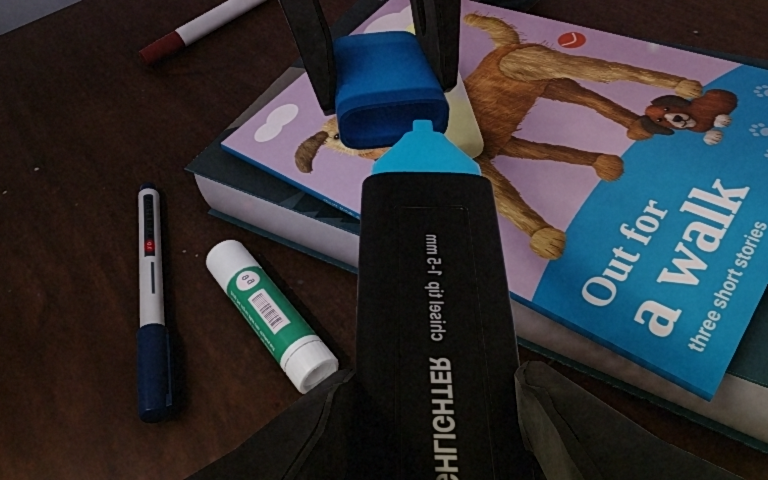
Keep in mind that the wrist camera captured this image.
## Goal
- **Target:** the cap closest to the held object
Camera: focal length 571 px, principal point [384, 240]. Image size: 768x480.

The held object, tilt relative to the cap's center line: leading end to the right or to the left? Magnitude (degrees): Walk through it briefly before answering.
Leading end at [422, 121]
50 mm back along its center line: [431, 291]
If it were straight, that would be at [481, 292]
The difference has a component of 47.1 px to the left
At about 5.52 px/mm, that's 47.1 / 5.52 = 8.5 mm
Its rear end leans asin(8.5 / 50) = 10° that way, so its leading end points to the right
Answer: Right, 10 deg
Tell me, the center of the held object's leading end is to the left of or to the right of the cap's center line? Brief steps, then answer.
Leading end at [422, 121], cap at [394, 124]
Gap along the axis ≈ 1.2 mm
Pushed straight in, it lands at [421, 118]
Its miss has a component of 27.0 px to the right
Scale that way ≈ 4.19 px/mm
Offset = 27.0 / 4.19 = 6.4 mm
Answer: Right
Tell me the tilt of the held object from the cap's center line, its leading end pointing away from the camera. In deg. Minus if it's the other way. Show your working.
If it were straight, the held object would be seen about 41° from end-on
It's seen about 37° from end-on
Its rear end leans 41 - 37 = 4° nearer to the camera, so its leading end points further from the camera
Answer: 4
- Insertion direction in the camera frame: [-0.17, -0.76, 0.63]
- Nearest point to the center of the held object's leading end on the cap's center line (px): [395, 127]
